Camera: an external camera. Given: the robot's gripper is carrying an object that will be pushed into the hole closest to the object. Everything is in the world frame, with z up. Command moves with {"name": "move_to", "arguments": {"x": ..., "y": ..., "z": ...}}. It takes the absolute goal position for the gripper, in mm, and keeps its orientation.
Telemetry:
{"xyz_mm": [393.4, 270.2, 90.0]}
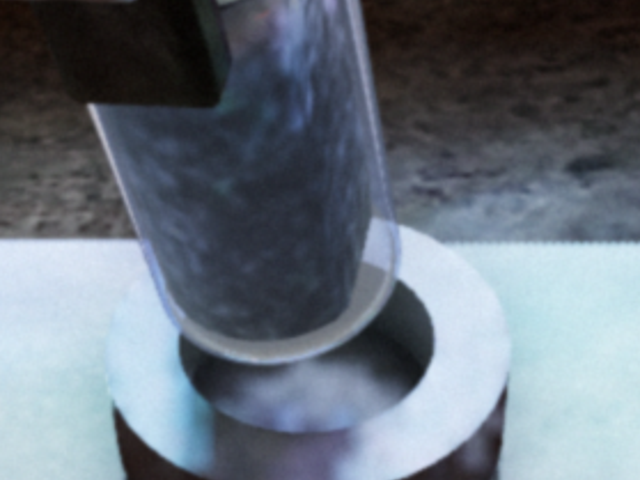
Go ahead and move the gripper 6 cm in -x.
{"name": "move_to", "arguments": {"x": 333.4, "y": 270.2, "z": 90.0}}
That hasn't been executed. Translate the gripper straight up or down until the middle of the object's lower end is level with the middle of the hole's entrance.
{"name": "move_to", "arguments": {"x": 393.4, "y": 270.2, "z": 82.2}}
